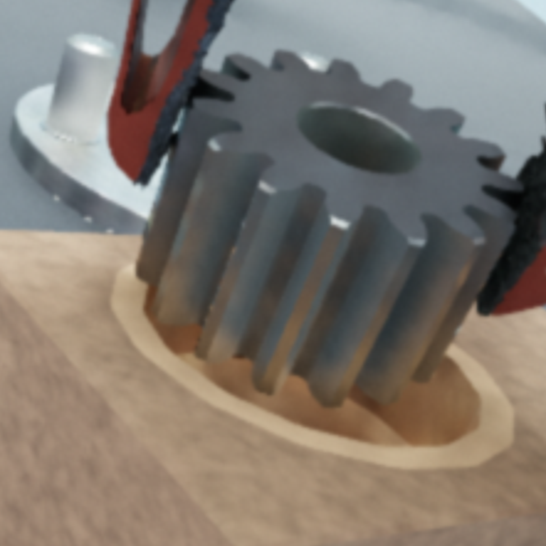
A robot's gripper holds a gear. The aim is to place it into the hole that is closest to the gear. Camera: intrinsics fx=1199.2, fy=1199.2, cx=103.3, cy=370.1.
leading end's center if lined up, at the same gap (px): (326, 312)
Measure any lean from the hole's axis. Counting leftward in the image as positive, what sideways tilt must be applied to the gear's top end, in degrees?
2.4°
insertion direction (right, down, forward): [-0.27, 0.85, 0.45]
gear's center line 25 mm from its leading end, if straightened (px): (355, 123)
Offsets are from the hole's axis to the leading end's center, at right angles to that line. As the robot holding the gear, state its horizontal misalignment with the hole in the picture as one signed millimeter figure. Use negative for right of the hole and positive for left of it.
+5.3 mm
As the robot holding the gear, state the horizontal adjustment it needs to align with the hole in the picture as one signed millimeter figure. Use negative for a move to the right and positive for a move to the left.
-5.3 mm
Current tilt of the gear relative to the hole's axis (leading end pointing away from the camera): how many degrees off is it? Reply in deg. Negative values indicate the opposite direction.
+12.2
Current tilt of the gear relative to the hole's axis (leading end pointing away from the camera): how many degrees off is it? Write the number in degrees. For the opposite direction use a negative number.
+12.2
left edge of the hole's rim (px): (148, 284)
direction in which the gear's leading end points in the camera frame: [-0.24, 0.74, 0.63]
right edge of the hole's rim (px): (483, 411)
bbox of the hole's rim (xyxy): [145, 265, 480, 446]
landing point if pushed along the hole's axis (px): (274, 335)
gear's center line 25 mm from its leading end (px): (357, 139)
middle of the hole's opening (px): (312, 346)
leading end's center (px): (287, 300)
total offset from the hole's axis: 5.4 mm
